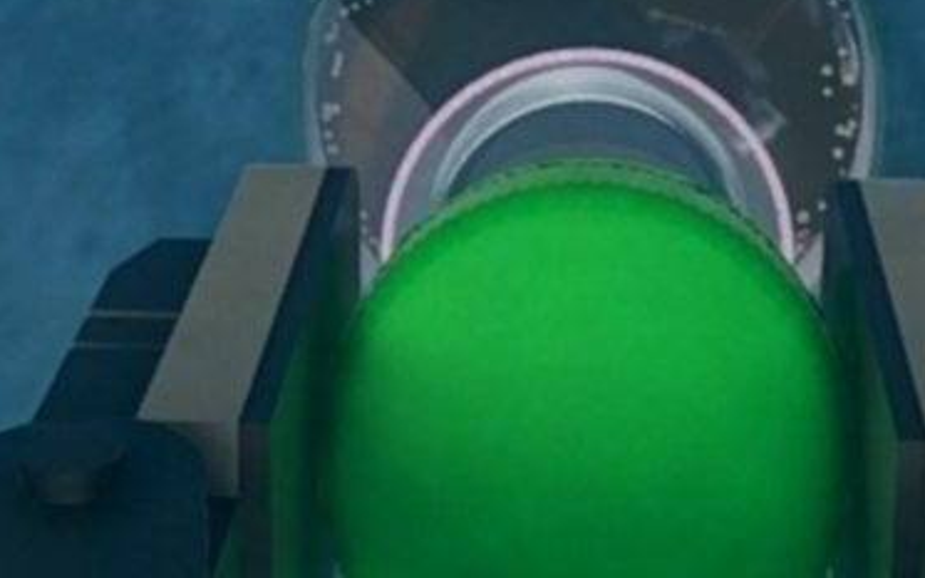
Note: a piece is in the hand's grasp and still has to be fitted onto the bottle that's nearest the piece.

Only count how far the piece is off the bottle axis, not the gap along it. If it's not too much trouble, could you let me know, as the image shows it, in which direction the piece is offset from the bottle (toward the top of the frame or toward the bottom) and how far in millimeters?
Toward the top of the frame, 2 mm
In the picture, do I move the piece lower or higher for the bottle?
Move it lower in the picture.
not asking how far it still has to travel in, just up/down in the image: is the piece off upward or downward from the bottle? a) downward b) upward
b
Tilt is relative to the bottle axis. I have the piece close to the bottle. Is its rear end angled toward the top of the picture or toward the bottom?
Top
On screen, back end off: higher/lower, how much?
Higher, 8.6°
